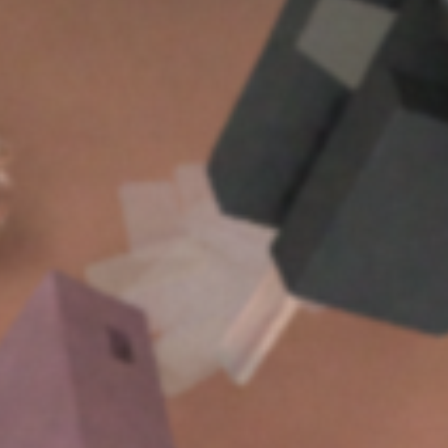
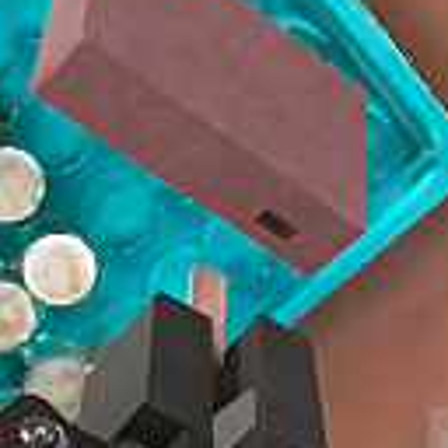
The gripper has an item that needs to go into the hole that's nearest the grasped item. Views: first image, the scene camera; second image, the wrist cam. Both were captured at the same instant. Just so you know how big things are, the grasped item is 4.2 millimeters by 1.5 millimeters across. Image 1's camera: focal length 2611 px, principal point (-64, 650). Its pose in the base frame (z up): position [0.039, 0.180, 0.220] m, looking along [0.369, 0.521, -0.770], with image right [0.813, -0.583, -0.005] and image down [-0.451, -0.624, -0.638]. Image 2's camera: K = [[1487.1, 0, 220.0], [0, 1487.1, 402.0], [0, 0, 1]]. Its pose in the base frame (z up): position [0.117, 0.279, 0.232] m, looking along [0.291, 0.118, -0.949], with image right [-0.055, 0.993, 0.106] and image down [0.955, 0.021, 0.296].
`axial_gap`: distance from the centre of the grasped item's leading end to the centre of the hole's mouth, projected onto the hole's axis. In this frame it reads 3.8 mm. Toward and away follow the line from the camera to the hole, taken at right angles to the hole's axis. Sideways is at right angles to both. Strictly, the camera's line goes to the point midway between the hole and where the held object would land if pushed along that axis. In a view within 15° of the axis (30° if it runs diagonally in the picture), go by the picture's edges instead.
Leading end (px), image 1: (229, 369)
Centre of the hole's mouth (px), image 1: (120, 345)
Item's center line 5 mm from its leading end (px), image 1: (259, 324)
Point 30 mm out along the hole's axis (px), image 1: (316, 65)
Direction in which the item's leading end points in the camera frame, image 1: [-0.45, 0.71, 0.54]
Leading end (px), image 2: (208, 273)
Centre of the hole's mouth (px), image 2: (277, 225)
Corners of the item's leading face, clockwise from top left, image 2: (194, 262), (227, 274), (222, 283), (189, 271)
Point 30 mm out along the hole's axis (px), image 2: (264, 418)
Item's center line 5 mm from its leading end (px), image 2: (206, 301)
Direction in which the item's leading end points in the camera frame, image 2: [0.04, -0.72, 0.70]
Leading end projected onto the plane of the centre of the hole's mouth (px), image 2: (211, 250)
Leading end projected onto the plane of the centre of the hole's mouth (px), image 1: (205, 402)

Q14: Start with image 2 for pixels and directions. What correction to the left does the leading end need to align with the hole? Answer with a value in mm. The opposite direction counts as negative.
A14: -7

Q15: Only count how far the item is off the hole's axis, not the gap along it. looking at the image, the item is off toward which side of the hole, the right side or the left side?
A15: the left side

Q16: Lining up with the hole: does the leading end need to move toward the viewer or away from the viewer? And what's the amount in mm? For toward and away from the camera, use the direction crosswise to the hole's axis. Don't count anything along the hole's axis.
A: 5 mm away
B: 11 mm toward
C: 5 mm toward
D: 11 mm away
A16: C

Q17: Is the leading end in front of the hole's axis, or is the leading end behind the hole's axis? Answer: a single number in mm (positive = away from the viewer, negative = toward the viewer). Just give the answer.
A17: 5

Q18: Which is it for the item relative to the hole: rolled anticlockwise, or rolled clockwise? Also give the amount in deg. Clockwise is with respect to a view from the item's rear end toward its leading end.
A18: Unclear from this view: probably between 11° anticlockwise and 41° anticlockwise. I'd look again from closer, or from another side.

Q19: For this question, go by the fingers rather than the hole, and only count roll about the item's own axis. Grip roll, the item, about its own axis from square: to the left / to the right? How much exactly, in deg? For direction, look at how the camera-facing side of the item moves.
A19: Unclear from this view: probably between 20° left and 10° right. A closer look or another angle would help.

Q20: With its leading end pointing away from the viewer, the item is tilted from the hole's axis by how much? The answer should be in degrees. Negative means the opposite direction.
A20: 2
